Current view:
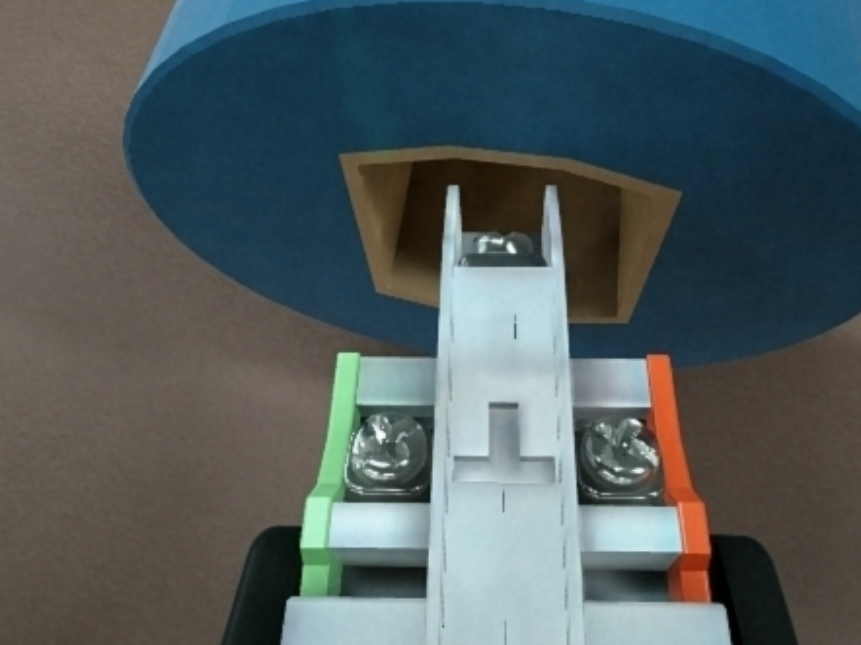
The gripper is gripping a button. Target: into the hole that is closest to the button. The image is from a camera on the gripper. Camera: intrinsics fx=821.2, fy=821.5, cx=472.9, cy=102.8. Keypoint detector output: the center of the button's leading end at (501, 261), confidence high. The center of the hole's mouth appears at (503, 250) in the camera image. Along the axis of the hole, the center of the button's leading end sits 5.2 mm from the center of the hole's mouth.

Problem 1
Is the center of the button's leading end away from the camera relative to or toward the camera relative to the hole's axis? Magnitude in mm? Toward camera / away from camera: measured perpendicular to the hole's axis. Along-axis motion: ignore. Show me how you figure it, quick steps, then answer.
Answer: Leading end at (501, 261), hole at (503, 250)
Gap along the axis ≈ 5.2 mm
Pushed straight in, it lands at (506, 219)
Its miss has a component of 31.0 px toward the camera
Scale that way ≈ 3.66 px/mm
Offset = 31.0 / 3.66 = 8.5 mm
=> Toward, 8.5 mm
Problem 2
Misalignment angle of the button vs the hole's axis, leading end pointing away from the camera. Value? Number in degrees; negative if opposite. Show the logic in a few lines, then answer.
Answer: If it were straight, the button would be seen about 66° from end-on
It's seen about 62° from end-on
Its tail end leans 66 - 62 = 4° toward the camera, so its leading end points away from the camera
=> 4
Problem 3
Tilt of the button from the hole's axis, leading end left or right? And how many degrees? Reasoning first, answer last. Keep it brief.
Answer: Leading end at (501, 261)
30 mm back along its center line: (502, 566)
If it were straight, that would be at (464, 566)
The difference has a component of 37.7 px right
At about 11.15 px/mm, that's 37.7 / 11.15 = 3.4 mm
Its tail end leans asin(3.4 / 30) = 7° that way, so its leading end points left
=> Left, 7°
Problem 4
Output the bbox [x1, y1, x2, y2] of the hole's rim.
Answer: [358, 158, 660, 317]
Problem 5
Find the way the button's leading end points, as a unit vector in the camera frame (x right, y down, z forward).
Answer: [0.02, -0.78, 0.63]
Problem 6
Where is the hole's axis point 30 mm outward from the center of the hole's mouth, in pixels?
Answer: (471, 517)
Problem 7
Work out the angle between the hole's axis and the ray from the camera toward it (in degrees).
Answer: 65°
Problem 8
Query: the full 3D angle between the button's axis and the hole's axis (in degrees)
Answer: 8°
